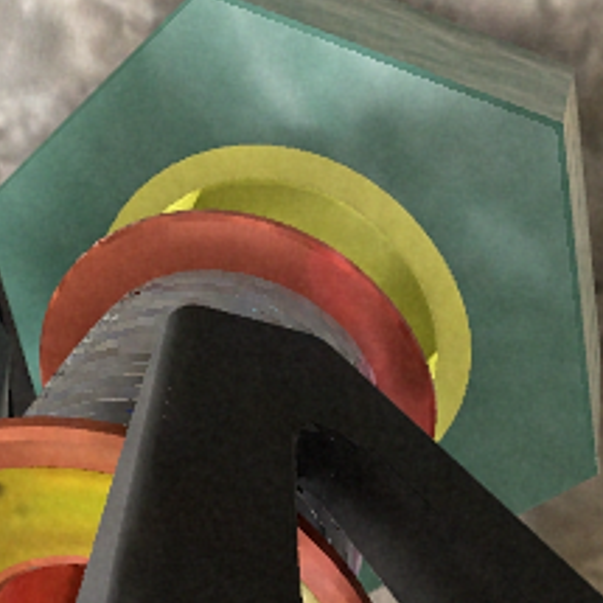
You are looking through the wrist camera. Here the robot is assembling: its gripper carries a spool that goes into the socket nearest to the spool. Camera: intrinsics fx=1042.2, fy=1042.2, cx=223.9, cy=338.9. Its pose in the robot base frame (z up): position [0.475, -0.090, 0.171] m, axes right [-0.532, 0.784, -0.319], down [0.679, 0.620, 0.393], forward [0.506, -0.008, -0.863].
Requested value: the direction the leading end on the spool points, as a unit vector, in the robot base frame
[-0.04, -0.12, -0.99]

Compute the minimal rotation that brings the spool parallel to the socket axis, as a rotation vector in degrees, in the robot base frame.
[7, -3, 0]

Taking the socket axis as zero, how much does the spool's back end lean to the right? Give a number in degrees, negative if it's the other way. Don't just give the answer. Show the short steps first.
Leading end at (233, 390)
10 mm back along its center line: (211, 439)
If it were straight, that would be at (205, 430)
The difference has a component of 6.2 px to the right
At about 8.81 px/mm, that's 6.2 / 8.81 = 0.7 mm
Its back end leans asin(0.7 / 10) = 4° that way, so its leading end points to the left
So: 4

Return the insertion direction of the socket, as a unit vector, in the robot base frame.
[0.00, 0.00, -1.00]

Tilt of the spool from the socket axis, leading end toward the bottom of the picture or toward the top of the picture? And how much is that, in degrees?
Up, 6 degrees

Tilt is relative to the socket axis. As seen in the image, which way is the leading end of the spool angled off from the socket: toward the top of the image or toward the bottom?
top

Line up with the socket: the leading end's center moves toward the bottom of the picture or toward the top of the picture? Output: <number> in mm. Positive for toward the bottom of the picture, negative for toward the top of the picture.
7.5

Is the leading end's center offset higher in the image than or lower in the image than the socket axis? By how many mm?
Higher, 7.5 mm

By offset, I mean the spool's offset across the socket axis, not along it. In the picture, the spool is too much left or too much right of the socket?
Too much right

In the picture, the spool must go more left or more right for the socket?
More left
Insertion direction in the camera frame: [0.32, -0.39, 0.86]
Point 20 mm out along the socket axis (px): (229, 394)
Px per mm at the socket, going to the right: 6.6
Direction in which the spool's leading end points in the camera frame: [0.25, -0.49, 0.83]
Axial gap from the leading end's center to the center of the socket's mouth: 32.4 mm
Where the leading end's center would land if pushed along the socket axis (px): (304, 291)
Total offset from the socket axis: 8.8 mm
